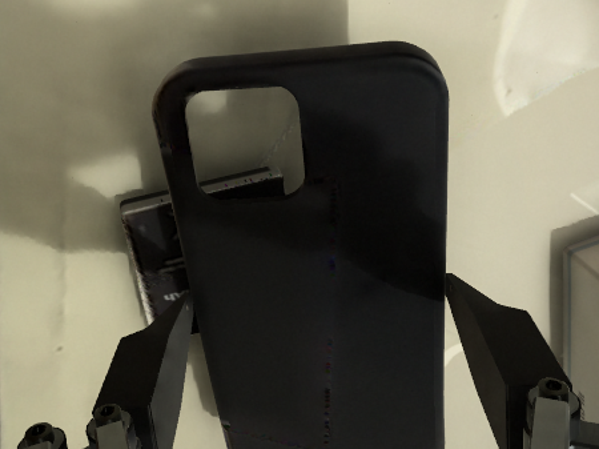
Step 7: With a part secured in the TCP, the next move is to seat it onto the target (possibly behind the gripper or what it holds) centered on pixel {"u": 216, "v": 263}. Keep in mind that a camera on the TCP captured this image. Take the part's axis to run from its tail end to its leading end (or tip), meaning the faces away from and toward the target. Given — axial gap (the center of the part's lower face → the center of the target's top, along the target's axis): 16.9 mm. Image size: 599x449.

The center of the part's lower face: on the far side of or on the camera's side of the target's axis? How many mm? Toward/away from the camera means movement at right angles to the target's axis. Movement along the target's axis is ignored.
far side, 10 mm
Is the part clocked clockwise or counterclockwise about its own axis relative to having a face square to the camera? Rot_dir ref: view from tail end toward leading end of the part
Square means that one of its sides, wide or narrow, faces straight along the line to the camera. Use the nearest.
counterclockwise
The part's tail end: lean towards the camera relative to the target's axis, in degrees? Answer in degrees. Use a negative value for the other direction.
-1
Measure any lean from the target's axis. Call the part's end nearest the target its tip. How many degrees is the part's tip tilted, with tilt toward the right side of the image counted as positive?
16°
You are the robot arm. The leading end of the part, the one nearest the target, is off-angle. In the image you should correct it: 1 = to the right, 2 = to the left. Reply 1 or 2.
2
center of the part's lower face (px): (317,284)
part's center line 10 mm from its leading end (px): (318,307)
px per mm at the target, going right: 3.1
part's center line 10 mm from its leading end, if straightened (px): (327,304)
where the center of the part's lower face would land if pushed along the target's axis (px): (301,253)
